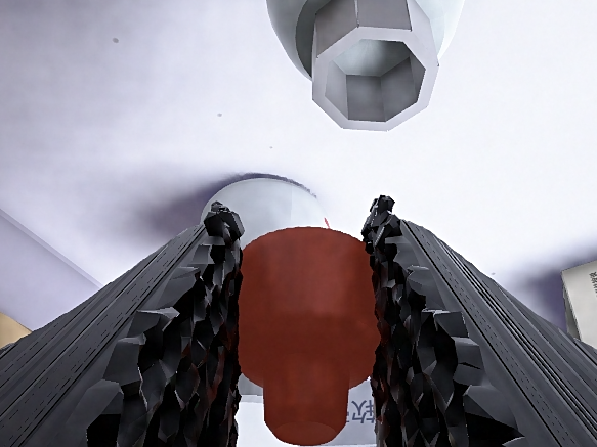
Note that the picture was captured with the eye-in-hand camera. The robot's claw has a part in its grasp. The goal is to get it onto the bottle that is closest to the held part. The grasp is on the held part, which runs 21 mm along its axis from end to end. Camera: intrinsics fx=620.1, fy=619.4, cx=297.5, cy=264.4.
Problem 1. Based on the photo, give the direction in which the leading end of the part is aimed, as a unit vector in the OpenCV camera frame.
[0.02, -0.79, 0.61]
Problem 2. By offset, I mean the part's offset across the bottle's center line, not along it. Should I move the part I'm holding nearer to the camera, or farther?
I should move it nearer.
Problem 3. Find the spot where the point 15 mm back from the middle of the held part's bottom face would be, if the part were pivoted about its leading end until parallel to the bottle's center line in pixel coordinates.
(305, 381)
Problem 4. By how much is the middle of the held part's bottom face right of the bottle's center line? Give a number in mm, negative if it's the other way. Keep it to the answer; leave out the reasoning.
-8.3
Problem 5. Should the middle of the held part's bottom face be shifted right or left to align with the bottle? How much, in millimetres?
8.3 mm right
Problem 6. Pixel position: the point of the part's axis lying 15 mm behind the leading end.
(305, 382)
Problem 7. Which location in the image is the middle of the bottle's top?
(373, 83)
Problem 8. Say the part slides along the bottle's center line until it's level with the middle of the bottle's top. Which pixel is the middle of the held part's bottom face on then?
(308, 209)
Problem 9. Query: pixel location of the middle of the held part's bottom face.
(307, 274)
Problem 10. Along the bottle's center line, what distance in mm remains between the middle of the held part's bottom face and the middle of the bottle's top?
11.4 mm
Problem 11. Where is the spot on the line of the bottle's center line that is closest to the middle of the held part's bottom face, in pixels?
(379, 151)
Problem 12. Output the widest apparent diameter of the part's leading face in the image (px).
150
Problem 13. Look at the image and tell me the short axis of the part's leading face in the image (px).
90
